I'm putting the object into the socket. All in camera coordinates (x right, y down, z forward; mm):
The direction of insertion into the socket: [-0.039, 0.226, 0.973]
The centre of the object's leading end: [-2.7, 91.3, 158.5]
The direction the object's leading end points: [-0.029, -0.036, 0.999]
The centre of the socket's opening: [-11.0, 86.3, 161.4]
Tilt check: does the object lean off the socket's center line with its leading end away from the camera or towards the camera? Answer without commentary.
Towards

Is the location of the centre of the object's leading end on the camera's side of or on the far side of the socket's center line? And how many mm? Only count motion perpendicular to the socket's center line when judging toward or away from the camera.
5.5 mm to the far side

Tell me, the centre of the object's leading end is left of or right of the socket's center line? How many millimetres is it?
8.2 mm right

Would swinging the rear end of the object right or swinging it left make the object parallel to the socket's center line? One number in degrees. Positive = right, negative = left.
0
